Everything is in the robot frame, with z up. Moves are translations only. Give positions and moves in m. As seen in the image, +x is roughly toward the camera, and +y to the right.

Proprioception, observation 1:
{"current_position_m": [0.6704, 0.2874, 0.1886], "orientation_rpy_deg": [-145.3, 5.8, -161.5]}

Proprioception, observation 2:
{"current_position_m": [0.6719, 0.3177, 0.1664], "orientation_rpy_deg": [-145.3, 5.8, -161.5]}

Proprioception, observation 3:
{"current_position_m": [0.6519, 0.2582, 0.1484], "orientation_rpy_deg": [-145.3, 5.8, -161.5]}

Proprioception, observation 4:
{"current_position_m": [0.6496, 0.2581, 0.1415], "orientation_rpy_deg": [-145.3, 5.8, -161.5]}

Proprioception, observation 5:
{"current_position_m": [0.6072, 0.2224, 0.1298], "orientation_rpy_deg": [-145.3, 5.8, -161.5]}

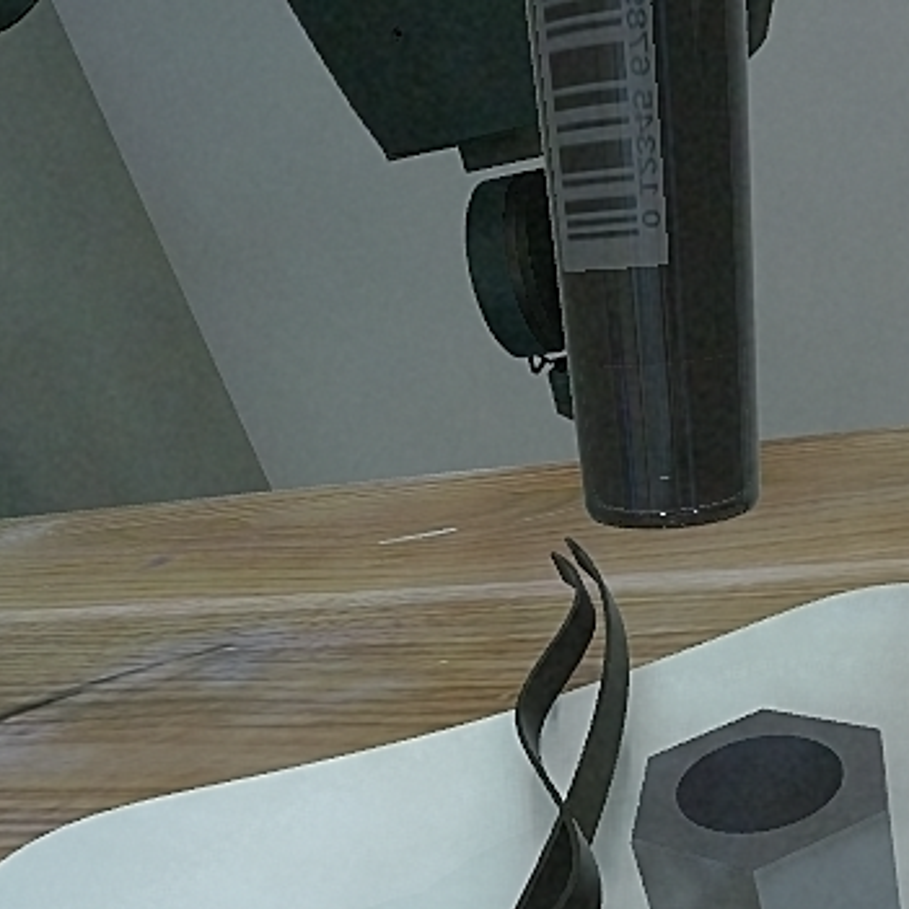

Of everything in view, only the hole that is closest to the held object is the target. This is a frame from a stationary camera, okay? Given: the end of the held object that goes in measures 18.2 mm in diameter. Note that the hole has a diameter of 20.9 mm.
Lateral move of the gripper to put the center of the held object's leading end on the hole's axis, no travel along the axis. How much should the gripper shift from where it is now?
[-0.0025, 0.0029, 0.0000]

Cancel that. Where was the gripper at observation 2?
[0.6719, 0.3177, 0.1664]

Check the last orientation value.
[-145.3, 5.8, -161.5]

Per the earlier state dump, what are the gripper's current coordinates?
[0.6072, 0.2224, 0.1298]
